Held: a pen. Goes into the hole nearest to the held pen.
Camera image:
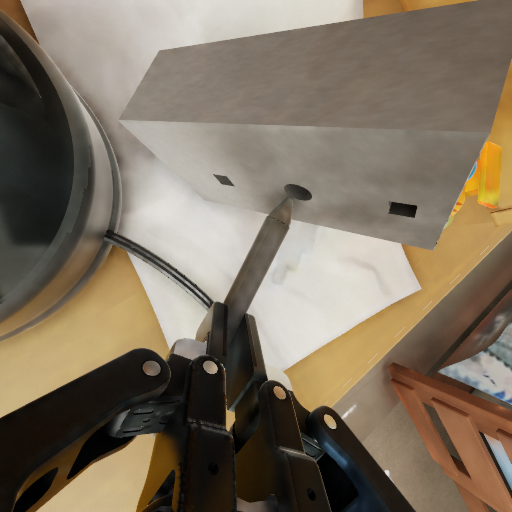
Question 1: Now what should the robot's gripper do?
Swing the pen's rear end 4.2 degrees right and 13.9 degrees to the near side, pivoting on its leading end. Shift the pen 2.2 mm right and 4.8 mm to the near side. Then push it straight in.
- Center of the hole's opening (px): (297, 192)
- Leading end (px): (290, 197)
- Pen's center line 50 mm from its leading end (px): (242, 293)
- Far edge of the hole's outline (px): (295, 198)
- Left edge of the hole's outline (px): (284, 187)
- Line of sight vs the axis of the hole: 64.4 degrees
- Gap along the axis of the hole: 1.5 mm
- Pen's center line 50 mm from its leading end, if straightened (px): (247, 298)
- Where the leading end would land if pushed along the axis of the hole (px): (291, 195)
